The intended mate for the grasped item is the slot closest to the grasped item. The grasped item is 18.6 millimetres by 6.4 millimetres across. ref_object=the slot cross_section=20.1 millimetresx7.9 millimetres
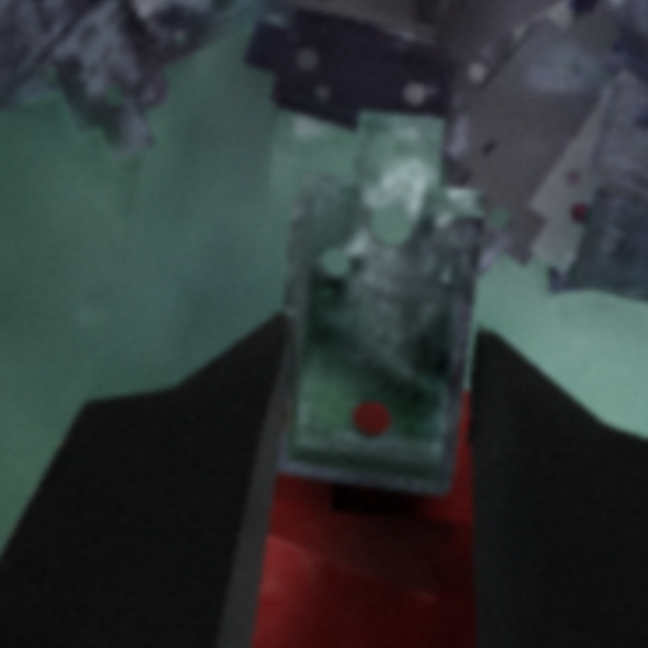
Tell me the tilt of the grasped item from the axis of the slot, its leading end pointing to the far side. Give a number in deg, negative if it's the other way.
0
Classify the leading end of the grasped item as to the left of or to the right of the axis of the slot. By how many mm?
Left, 6.6 mm
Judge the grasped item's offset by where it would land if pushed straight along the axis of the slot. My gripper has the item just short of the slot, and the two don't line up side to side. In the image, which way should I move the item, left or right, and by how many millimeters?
Right, 6.6 mm
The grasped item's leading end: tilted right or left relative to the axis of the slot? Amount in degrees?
Right, 1°
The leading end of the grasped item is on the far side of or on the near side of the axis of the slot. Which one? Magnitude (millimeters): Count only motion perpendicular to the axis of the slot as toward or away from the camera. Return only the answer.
Near side, 4.0 mm
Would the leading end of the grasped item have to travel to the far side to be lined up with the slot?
Yes
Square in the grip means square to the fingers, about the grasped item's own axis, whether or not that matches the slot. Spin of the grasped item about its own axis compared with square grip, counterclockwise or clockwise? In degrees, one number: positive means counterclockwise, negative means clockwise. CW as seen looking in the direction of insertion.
-8
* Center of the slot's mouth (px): [422, 502]
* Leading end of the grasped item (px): [363, 473]
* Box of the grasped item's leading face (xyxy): [270, 448, 453, 497]
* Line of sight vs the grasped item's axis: 65°
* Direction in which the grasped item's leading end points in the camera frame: [-0.10, 1.00, 0.02]
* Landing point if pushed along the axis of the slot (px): [359, 511]
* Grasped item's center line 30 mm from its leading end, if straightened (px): [394, 194]
